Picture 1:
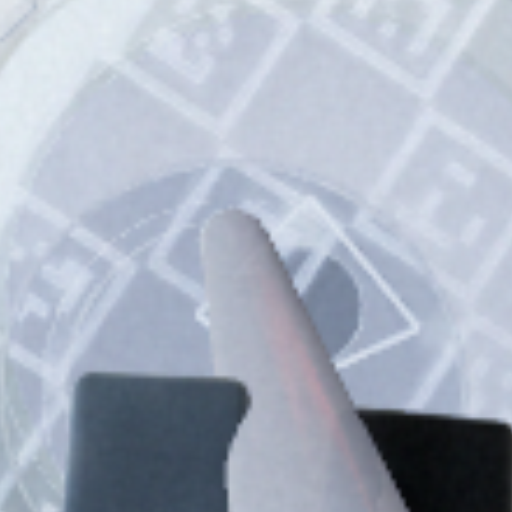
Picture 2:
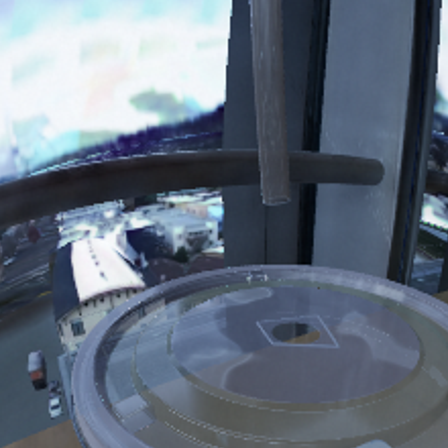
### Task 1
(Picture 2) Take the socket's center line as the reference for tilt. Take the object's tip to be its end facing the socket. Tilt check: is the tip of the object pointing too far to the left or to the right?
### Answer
right

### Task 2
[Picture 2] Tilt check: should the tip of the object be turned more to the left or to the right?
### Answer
left

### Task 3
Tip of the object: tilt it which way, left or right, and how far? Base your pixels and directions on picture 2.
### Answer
5° to the left

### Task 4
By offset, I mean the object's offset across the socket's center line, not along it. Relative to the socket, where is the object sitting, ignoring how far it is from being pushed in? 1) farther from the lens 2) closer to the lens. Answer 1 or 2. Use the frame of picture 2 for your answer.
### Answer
1

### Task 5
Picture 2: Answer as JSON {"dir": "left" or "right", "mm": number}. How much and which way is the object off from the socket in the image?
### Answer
{"dir": "left", "mm": 7}

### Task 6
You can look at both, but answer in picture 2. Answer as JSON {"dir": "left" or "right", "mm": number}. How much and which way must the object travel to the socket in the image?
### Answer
{"dir": "right", "mm": 7}

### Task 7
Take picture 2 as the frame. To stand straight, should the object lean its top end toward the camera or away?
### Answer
away
